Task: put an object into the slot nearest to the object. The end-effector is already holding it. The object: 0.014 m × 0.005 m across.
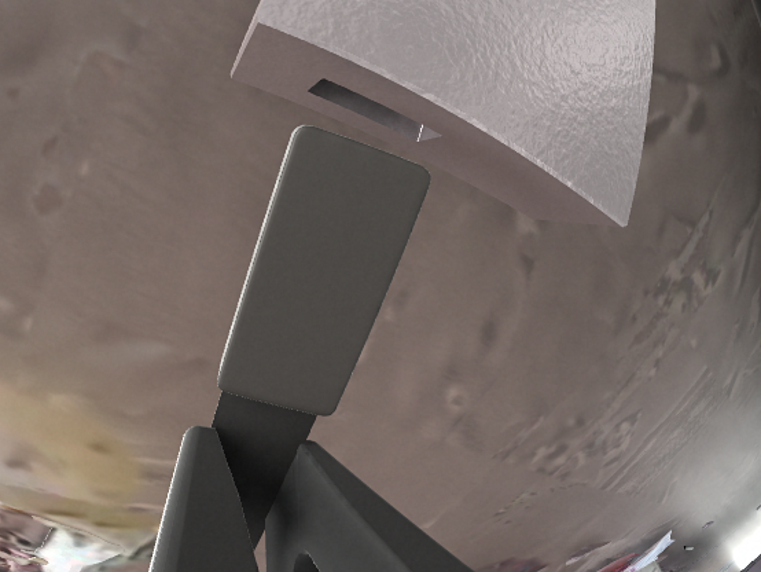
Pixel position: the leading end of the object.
(365, 143)
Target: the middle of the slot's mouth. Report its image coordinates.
(374, 112)
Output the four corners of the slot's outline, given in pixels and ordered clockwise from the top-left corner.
(306, 91), (322, 77), (443, 135), (417, 141)
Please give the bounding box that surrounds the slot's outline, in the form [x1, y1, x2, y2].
[306, 77, 443, 141]
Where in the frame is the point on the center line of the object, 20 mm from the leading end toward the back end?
(301, 321)
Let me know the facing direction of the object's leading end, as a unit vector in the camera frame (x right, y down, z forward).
[0.30, -0.88, -0.36]
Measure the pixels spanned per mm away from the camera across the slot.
2.9
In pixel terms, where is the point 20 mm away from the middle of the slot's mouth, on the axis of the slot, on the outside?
(318, 280)
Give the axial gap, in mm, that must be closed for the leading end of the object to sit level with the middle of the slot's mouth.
5 mm
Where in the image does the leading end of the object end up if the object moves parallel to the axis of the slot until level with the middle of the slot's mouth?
(380, 95)
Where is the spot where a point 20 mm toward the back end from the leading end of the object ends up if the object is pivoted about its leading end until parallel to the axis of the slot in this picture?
(299, 335)
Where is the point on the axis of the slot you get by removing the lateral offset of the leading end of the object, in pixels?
(360, 155)
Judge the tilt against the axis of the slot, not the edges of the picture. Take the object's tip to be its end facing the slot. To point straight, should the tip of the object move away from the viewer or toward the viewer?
away
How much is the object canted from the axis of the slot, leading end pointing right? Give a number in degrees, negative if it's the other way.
+1
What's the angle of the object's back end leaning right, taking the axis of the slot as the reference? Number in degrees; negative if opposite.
-1
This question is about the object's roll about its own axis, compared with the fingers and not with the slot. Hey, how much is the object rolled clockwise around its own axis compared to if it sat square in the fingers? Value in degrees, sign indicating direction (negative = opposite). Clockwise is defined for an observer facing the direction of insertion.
-9
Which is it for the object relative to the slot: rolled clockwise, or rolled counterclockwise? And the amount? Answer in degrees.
8 degrees counterclockwise
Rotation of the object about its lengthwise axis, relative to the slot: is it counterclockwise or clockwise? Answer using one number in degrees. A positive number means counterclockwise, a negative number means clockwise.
+8
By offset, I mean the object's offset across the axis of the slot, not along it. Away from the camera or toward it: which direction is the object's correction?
Away from the camera.
